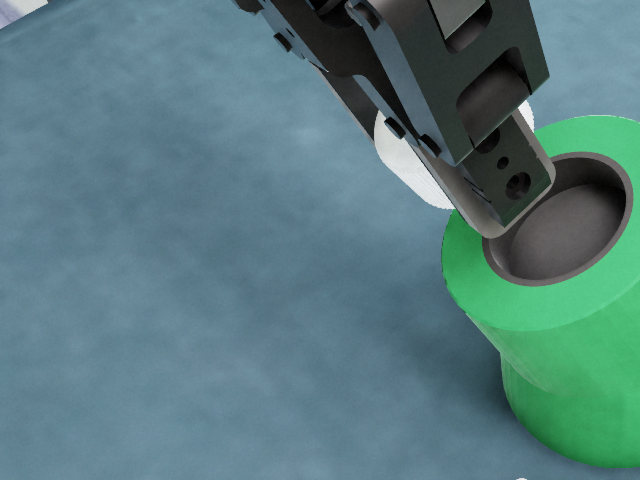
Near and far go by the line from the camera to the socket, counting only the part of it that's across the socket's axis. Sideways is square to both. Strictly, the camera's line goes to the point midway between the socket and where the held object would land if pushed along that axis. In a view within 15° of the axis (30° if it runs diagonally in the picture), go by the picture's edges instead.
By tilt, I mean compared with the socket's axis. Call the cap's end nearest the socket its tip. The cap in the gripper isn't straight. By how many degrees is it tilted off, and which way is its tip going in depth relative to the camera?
3°, tip away from the camera
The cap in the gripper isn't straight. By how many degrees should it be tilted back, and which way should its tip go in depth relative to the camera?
3°, tip toward the camera
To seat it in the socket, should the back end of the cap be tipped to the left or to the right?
right
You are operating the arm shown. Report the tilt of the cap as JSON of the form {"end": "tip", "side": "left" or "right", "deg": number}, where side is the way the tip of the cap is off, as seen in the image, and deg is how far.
{"end": "tip", "side": "right", "deg": 6}
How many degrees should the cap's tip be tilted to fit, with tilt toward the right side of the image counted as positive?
-6°
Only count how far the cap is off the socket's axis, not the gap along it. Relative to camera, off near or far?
Far
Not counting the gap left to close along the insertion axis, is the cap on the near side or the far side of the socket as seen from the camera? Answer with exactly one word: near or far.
far
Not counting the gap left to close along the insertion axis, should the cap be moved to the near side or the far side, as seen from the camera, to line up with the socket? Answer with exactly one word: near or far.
near
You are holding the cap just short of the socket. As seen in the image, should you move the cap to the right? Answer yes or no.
Yes
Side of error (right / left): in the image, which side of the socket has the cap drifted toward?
Left
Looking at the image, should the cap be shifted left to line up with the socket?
No
